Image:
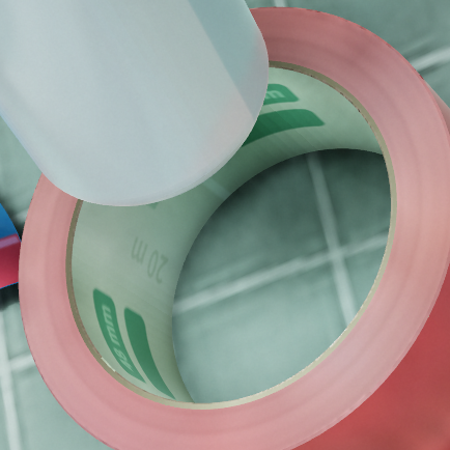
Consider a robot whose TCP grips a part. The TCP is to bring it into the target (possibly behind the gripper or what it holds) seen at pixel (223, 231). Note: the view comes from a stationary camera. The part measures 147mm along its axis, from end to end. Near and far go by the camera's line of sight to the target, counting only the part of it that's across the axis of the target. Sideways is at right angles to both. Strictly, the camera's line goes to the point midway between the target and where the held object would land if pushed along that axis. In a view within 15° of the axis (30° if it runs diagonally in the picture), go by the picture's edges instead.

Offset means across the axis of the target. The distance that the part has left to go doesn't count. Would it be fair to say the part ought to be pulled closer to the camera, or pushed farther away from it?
pulled
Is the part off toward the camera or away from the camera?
away from the camera
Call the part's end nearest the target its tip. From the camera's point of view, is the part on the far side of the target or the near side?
The far side
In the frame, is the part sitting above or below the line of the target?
Above
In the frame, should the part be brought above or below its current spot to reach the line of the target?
Below
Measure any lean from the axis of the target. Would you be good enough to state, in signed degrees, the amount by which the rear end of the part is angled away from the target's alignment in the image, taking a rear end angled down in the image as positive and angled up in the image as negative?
-13°
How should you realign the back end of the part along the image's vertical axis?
Tilt it down
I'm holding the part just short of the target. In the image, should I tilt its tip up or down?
Up
